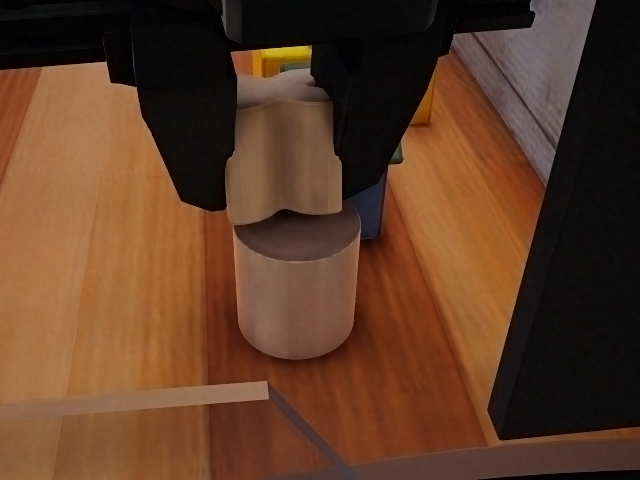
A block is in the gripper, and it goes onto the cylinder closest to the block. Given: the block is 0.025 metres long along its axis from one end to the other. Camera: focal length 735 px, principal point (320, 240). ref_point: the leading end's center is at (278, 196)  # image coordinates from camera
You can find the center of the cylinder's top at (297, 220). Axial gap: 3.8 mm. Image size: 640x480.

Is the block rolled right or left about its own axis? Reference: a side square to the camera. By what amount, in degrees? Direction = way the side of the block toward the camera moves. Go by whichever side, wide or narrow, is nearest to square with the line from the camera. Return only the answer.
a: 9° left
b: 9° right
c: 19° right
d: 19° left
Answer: b
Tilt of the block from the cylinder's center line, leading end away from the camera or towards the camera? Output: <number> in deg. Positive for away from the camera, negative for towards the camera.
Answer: -10
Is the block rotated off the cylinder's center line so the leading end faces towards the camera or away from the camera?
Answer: Towards
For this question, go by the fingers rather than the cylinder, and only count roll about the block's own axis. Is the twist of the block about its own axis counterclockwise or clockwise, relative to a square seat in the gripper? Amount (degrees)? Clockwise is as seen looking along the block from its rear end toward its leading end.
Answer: 1° clockwise
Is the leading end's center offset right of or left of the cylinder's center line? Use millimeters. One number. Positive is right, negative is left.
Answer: -4.2
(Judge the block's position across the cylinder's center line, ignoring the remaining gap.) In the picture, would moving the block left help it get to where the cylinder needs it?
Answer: No
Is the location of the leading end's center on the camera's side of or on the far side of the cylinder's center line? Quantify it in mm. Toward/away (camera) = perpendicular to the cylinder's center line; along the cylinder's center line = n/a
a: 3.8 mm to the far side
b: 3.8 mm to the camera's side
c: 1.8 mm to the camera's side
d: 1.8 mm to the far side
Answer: a
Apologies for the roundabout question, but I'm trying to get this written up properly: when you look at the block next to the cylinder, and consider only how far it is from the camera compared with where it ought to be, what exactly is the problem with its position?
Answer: It's too far from the camera
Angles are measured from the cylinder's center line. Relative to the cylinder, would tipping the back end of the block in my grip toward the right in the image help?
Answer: Yes
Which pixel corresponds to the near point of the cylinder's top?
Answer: (297, 261)
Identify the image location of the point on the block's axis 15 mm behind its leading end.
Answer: (275, 133)
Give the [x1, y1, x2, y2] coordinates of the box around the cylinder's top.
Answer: [232, 184, 360, 260]
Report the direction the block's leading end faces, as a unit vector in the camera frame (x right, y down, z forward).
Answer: [0.02, 0.88, 0.48]
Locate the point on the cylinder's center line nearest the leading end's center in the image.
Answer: (297, 206)
